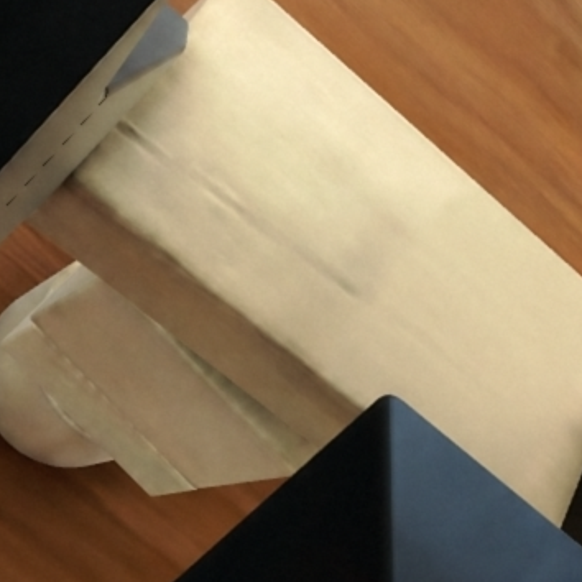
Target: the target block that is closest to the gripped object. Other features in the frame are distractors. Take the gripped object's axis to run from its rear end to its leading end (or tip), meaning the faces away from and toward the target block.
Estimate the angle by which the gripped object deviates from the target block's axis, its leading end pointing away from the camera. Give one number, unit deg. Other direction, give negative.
-1
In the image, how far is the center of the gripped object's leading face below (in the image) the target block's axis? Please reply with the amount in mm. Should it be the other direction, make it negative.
+2
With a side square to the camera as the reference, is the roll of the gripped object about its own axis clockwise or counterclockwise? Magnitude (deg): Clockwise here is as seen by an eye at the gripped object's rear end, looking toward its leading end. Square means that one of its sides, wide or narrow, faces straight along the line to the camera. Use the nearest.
33° counterclockwise
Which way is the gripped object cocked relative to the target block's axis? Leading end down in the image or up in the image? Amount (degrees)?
1° down
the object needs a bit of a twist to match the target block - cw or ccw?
cw
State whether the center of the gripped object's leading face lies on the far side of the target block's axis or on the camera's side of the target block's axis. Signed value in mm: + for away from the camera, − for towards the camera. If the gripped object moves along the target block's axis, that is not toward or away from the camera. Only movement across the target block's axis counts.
+2
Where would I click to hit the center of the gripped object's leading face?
(321, 292)
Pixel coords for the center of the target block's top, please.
(290, 281)
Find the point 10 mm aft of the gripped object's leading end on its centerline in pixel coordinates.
(370, 272)
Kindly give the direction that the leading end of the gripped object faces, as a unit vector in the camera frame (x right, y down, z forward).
[-0.53, 0.28, 0.80]
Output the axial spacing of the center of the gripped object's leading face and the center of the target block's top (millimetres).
2
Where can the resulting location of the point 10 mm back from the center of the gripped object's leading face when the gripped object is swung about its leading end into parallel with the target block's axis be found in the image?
(369, 273)
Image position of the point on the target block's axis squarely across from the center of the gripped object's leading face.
(300, 277)
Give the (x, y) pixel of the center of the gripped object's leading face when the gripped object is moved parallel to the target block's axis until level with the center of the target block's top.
(311, 296)
